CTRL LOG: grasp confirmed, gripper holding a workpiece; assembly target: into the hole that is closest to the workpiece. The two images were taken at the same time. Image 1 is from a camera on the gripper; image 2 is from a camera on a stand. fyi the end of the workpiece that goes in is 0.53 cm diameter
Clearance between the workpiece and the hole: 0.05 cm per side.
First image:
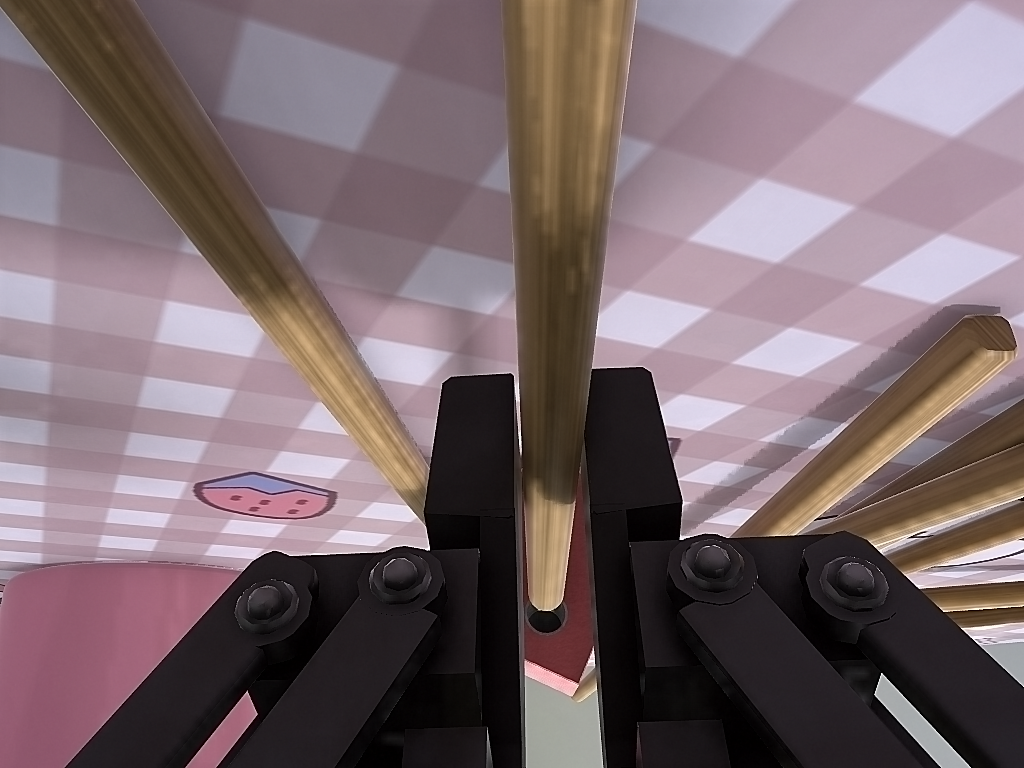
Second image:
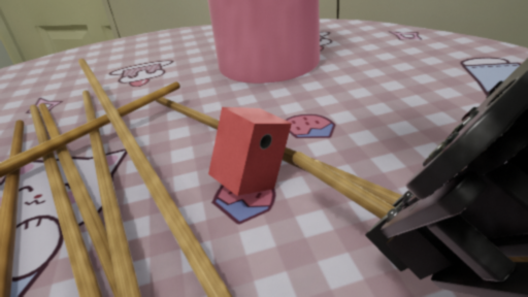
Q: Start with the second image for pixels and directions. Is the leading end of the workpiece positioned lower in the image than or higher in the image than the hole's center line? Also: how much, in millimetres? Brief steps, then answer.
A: Leading end at x=295, y=156, hole at x=265, y=141
Gap along the axis ≈ 17.2 mm
Pushed straight in, it lands at x=266, y=140
Its miss has a component of 1.3 px toward the top of the picture
Scale that way ≈ 2.33 px/mm
Offset = 1.3 / 2.33 = 0.6 mm
So: 0.6 mm higher
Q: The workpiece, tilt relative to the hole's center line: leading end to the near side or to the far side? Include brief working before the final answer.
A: If it were straight, the workpiece would be seen about 55° from end-on
It's seen about 58° from end-on
Its back end leans 58 - 55 = 3° to the far side, so its leading end points to the near side
So: Near side
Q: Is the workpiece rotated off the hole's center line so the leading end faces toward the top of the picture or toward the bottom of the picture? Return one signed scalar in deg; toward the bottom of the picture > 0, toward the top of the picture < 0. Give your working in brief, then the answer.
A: Leading end at x=295, y=156
30 mm back along its center line: x=358, y=195
If it were straight, that would be at x=358, y=190
The difference has a component of 4.3 px toward the bottom of the picture
At about 2.9 px/mm, that's 4.3 / 2.9 = 1.5 mm
Its back end leans asin(1.5 / 30) = 3° that way, so its leading end points toward the top of the picture
So: -3
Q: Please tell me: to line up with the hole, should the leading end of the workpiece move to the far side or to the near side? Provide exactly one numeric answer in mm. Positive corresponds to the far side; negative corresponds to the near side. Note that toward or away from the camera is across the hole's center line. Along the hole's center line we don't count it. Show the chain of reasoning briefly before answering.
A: Leading end at x=295, y=156, hole at x=265, y=141
Gap along the axis ≈ 17.2 mm
Pushed straight in, it lands at x=266, y=140
Its miss has a component of 0.1 px to the far side
Scale that way ≈ 1.52 px/mm
Offset = 0.1 / 1.52 = 0.1 mm
So: -0.1
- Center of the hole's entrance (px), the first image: x=546, y=613
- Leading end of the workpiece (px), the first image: x=545, y=596
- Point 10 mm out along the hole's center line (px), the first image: x=547, y=602
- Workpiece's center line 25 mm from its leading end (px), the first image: x=548, y=542
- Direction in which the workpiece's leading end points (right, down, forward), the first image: [0.02, 0.47, 0.88]
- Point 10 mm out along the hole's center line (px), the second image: x=282, y=150
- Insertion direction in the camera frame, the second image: [-0.66, -0.37, 0.65]
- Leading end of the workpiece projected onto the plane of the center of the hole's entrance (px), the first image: x=543, y=615
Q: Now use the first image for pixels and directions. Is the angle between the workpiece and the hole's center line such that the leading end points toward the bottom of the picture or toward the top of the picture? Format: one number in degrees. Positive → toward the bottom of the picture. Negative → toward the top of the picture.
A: 5
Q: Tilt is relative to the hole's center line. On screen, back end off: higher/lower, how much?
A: Higher, 5°
